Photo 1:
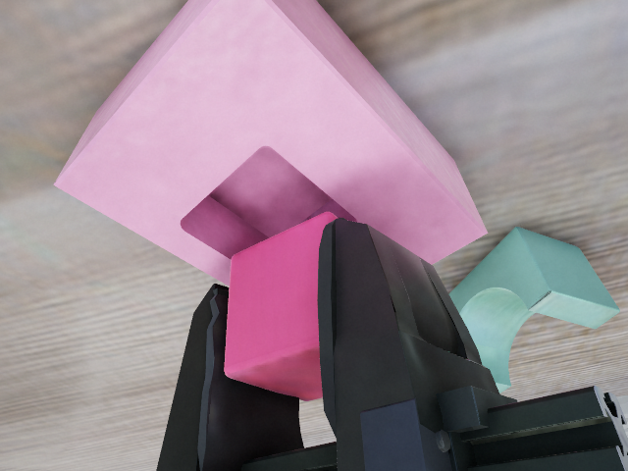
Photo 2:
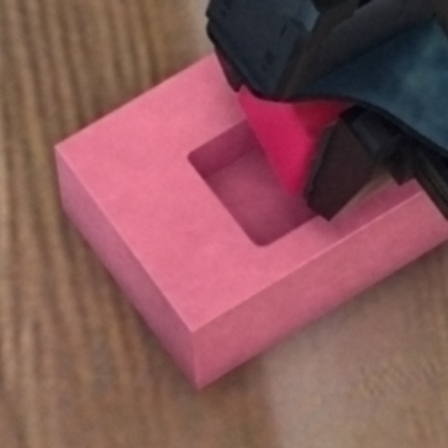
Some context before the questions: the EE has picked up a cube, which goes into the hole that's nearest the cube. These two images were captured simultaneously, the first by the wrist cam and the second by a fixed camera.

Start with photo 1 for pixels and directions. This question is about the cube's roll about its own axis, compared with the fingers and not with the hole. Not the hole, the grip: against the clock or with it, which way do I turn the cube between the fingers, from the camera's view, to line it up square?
against

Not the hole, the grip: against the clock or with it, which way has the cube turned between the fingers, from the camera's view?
with

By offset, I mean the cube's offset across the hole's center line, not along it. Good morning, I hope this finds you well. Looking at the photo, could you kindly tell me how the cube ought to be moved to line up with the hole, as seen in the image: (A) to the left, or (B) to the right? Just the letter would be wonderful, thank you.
A

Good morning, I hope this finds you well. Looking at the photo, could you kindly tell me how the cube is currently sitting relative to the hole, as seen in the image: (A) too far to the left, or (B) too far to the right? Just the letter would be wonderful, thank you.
B

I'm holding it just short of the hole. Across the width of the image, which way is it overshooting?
To the right.

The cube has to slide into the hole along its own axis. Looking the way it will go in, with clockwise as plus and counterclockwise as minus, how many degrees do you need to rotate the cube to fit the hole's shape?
-7°

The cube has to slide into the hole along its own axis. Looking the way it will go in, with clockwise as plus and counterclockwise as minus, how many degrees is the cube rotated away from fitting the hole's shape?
+7°

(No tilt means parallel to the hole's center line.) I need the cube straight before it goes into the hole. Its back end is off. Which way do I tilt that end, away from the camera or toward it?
Toward the camera.

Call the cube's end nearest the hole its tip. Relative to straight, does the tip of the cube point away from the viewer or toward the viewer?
toward

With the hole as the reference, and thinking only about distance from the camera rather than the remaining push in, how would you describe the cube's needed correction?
Closer to the camera
